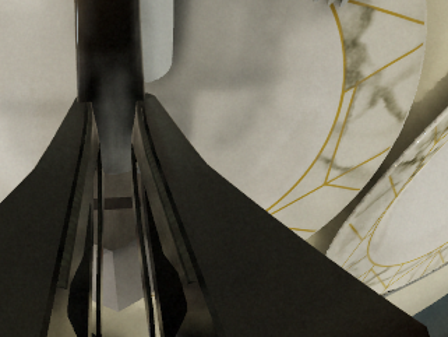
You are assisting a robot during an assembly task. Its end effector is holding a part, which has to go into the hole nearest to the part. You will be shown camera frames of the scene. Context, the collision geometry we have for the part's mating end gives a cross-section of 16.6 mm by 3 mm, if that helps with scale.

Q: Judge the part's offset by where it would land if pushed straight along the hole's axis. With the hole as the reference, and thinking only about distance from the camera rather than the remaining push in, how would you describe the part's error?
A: Closer to the camera than the target
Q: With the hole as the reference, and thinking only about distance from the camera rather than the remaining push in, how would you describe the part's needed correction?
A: Further from the camera
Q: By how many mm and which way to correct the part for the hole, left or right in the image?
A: 2.0 mm left
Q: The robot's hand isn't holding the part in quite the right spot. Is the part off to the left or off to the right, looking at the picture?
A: It's off to the right.
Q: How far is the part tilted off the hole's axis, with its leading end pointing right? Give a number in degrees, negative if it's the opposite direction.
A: 0
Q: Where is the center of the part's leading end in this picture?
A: (114, 170)
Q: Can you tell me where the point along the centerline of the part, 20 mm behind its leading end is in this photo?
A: (111, 116)
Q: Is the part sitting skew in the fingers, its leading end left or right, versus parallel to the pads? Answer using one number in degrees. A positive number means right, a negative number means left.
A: 1
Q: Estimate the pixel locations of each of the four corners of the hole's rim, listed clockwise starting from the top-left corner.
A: (79, 198), (140, 195), (141, 207), (79, 210)
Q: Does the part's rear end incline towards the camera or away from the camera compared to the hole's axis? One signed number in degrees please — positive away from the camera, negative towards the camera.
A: -3
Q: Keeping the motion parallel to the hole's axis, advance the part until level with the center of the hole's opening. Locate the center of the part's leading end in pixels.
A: (117, 205)
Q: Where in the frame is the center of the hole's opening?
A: (110, 203)
